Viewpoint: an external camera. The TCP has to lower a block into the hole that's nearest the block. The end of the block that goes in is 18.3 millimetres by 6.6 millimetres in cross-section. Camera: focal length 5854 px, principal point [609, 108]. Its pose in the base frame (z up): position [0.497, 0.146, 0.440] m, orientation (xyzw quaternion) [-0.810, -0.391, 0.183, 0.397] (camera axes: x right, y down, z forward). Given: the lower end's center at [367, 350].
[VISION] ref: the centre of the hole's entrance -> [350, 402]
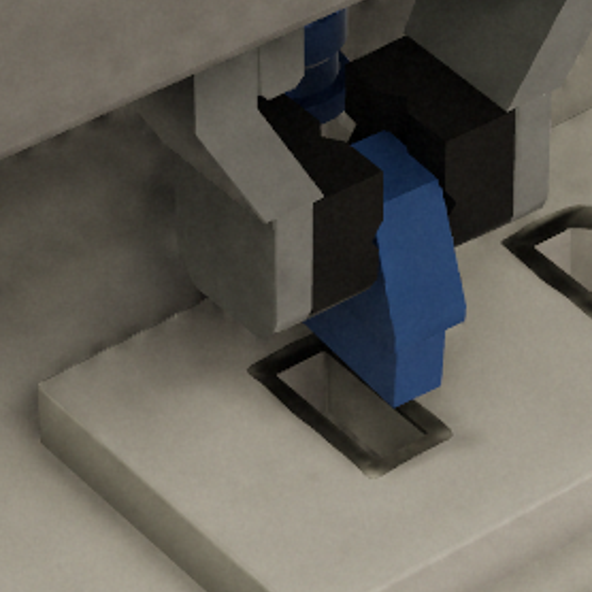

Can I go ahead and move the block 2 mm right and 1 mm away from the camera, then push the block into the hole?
Not yet. That move goes the wrong way. Swing the block's upper end 3° left, pivoting on its lower end. Move the block 2 mm left and 1 mm away from the camera. Then guide it straight in.
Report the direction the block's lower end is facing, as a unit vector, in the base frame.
[-0.06, -0.03, -1.00]
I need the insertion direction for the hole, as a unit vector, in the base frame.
[0.00, 0.00, -1.00]
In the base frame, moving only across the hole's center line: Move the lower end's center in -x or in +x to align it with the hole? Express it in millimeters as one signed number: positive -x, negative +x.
+2
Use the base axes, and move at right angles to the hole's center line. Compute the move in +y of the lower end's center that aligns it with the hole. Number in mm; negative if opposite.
-1
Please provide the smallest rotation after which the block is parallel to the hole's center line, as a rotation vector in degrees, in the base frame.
[2, -3, 0]
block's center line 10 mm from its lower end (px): [372, 281]
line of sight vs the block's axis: 48°
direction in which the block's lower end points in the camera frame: [-0.07, 0.77, 0.64]
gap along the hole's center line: 8 mm
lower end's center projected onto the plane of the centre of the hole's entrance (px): [368, 406]
